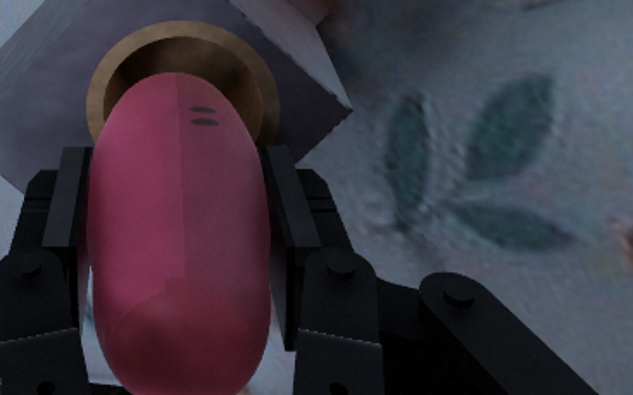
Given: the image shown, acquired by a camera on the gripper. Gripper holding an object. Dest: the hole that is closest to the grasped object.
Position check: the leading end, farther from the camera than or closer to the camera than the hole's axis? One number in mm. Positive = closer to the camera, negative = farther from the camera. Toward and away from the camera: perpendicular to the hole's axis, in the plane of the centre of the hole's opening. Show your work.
Leading end at [173, 129], hole at [182, 111]
Gap along the axis ≈ 1.7 mm
Pushed straight in, it lands at [173, 125]
Its miss has a component of 14.7 px farther from the camera
Scale that way ≈ 3.43 px/mm
Offset = 14.7 / 3.43 = 4.3 mm
Answer: -4.3

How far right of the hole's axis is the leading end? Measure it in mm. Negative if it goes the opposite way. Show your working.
Leading end at [173, 129], hole at [182, 111]
Gap along the axis ≈ 1.7 mm
Pushed straight in, it lands at [173, 125]
Its miss has a component of 9.9 px left
Scale that way ≈ 3.76 px/mm
Offset = 9.9 / 3.76 = 2.6 mm
Answer: -2.6
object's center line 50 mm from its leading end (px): [179, 270]
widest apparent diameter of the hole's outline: 160 px
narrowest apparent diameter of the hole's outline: 145 px
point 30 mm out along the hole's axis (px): [185, 181]
